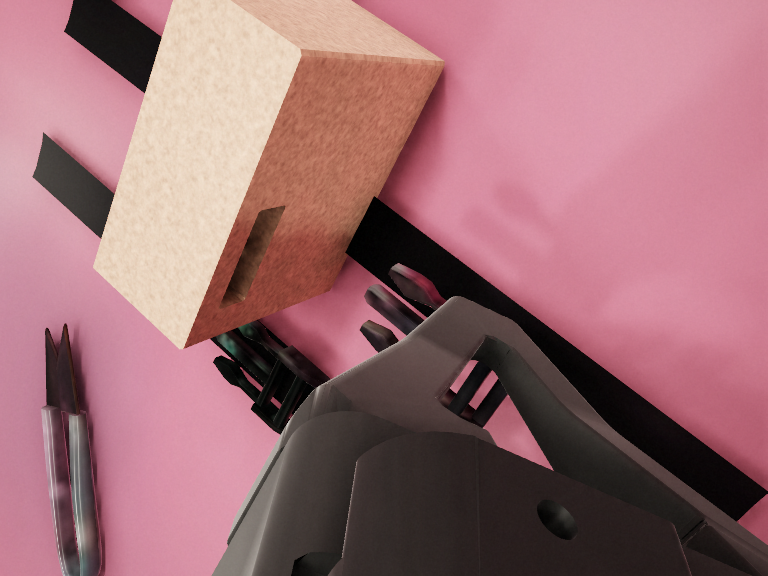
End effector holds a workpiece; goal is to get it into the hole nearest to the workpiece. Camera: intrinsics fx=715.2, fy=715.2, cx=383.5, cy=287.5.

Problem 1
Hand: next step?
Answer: Turn the workpiece 7 degrees clockwise, as seen from its rear end. Move the workpiece 10.3 mm toward the bottom of the picture and 15.4 mm toward the viewer. Then guide it straight in.
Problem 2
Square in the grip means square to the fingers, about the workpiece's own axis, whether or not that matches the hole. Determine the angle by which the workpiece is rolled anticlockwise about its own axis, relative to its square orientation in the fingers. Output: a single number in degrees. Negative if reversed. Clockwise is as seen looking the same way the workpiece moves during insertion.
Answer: 7
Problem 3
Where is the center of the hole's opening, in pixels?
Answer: [251, 258]
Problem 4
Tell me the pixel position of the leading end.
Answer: [369, 290]
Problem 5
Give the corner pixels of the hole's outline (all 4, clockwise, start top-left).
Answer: [259, 210], [286, 205], [244, 300], [217, 309]
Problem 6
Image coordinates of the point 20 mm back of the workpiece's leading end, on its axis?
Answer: [442, 349]
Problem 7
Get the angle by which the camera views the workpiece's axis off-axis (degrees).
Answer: 73 degrees
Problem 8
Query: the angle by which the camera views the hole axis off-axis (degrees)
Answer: 63 degrees
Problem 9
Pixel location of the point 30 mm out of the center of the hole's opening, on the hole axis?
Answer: [363, 352]
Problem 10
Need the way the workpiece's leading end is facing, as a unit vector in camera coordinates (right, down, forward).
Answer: [-0.75, -0.60, 0.28]
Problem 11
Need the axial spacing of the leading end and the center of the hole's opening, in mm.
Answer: 18.1 mm
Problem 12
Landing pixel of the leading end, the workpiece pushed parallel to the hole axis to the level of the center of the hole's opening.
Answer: [308, 240]
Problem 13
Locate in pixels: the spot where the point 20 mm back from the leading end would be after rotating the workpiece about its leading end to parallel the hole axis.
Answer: [442, 349]
